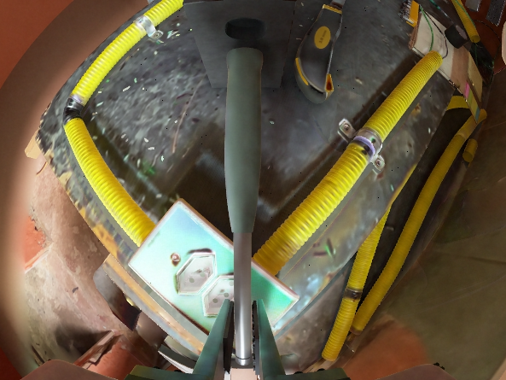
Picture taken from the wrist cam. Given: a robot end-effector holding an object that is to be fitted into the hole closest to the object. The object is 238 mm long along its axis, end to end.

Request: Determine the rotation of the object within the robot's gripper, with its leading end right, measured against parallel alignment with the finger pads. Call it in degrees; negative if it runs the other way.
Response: 1

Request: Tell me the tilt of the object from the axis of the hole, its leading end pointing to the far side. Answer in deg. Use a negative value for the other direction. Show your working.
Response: If it were straight, the object would be seen about 50° from end-on
It's seen about 51° from end-on
Its back end leans 51 - 50 = 1° to the far side, so its leading end points to the near side
So: -1

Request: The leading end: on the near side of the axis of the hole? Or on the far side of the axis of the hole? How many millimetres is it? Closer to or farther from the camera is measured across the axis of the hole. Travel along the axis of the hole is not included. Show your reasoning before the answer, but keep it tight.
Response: Leading end at (245, 54), hole at (245, 29)
Gap along the axis ≈ 11.7 mm
Pushed straight in, it lands at (245, 43)
Its miss has a component of 13.8 px to the far side
Scale that way ≈ 0.89 px/mm
Offset = 13.8 / 0.89 = 15.5 mm
So: Far side, 15.5 mm
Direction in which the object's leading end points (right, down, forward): [0.01, -1.00, 0.03]
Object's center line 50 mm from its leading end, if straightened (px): (242, 113)
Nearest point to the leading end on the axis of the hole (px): (245, 40)
